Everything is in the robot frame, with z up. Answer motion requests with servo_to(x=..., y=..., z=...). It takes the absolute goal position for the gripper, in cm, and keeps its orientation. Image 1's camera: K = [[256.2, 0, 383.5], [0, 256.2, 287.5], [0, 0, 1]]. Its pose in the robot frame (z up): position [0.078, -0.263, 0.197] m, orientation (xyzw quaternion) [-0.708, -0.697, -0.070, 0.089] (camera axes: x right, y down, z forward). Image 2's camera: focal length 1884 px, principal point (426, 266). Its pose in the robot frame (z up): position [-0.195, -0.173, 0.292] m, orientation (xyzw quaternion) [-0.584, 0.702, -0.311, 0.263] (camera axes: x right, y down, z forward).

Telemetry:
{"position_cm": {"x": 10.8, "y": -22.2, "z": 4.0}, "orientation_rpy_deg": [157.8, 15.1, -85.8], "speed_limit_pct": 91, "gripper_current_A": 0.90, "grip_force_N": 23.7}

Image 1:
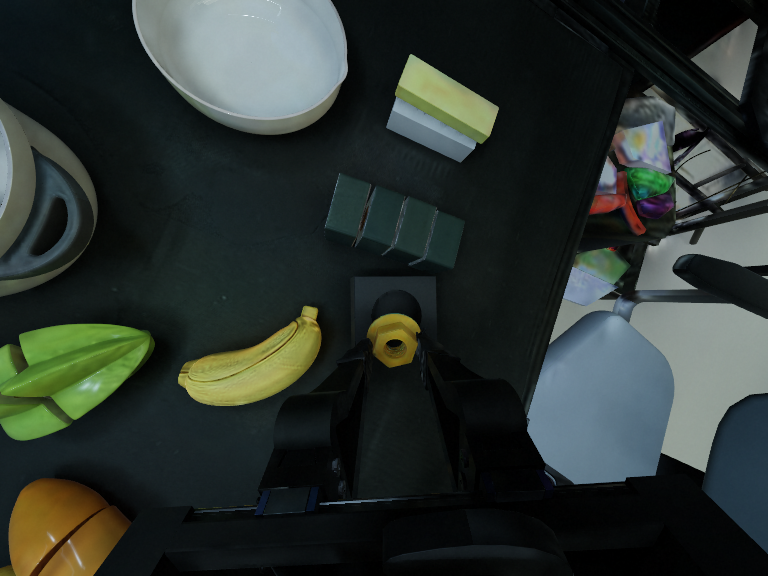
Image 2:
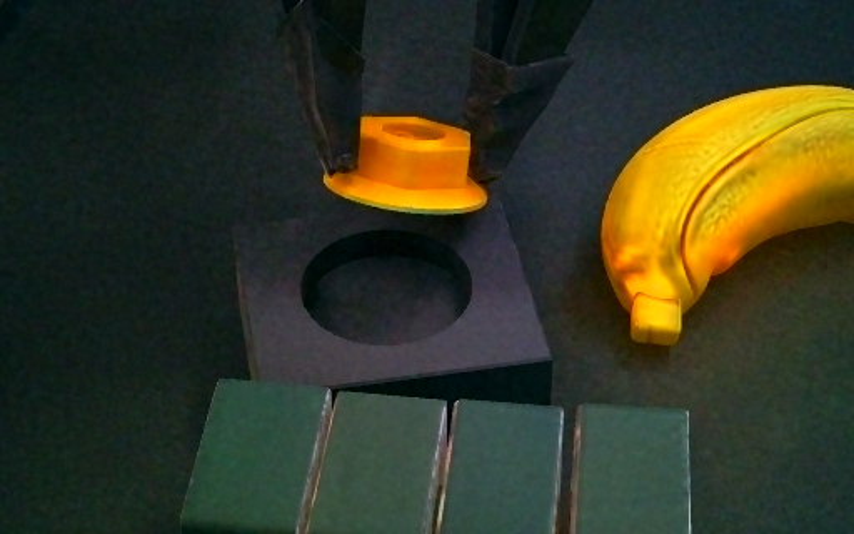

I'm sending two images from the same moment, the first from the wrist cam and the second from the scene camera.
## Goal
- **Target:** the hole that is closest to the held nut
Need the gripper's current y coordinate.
-22.2

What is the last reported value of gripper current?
0.90 A

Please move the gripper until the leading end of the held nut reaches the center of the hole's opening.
servo_to(x=9.6, y=-21.6, z=2.5)

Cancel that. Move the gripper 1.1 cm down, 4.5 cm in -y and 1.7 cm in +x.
servo_to(x=12.5, y=-26.7, z=2.9)
